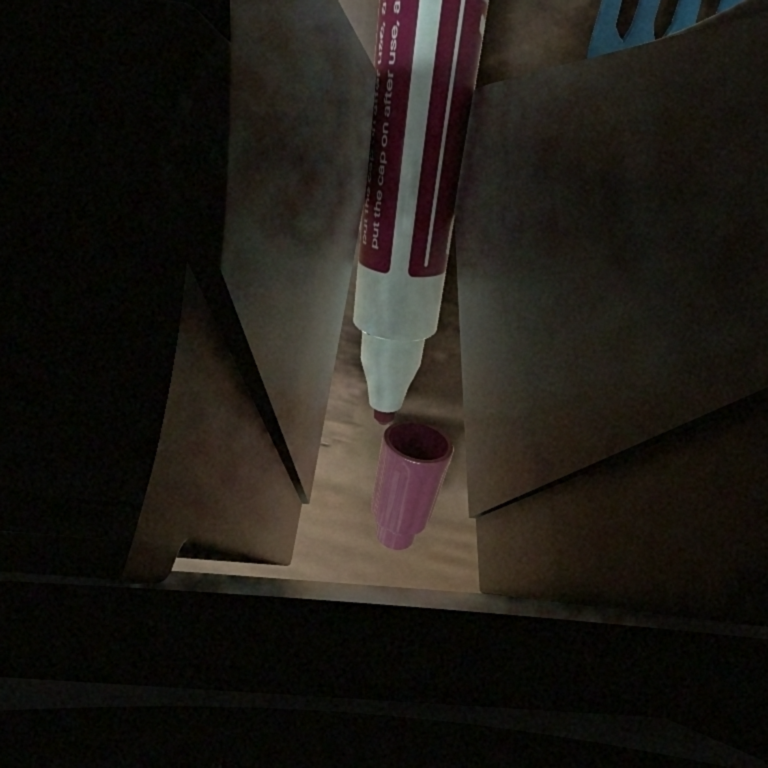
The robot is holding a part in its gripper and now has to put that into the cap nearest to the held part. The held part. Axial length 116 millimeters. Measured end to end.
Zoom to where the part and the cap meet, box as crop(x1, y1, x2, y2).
crop(270, 270, 510, 510)
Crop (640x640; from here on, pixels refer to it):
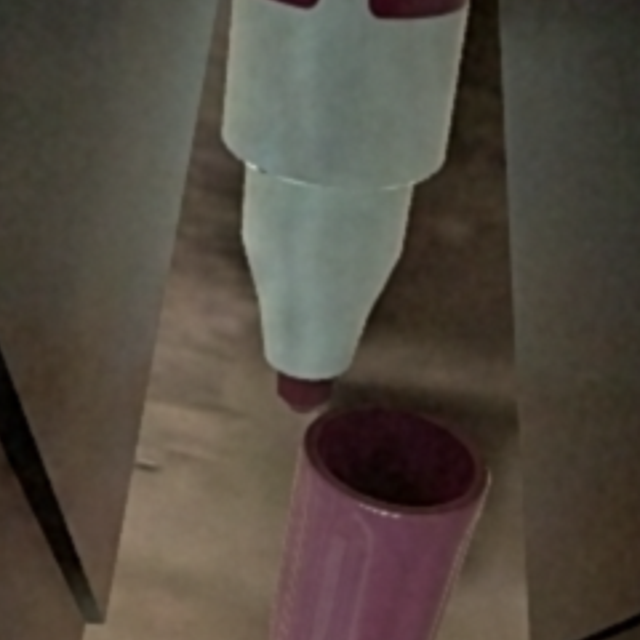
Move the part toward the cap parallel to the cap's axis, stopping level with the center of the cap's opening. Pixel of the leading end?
(295, 438)
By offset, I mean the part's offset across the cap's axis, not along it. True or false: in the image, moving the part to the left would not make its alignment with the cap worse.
False
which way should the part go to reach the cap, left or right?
right
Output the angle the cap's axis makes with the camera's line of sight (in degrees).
56
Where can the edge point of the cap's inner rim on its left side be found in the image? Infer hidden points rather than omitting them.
(316, 436)
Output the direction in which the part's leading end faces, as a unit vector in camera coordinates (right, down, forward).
[-0.10, 0.87, 0.48]
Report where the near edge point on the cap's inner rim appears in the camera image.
(388, 503)
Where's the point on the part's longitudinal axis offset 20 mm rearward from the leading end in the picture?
(327, 193)
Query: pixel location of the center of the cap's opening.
(396, 455)
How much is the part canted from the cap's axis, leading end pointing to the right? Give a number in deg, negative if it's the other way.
4
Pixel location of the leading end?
(301, 406)
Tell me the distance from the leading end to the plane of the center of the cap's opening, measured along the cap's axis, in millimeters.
3.5
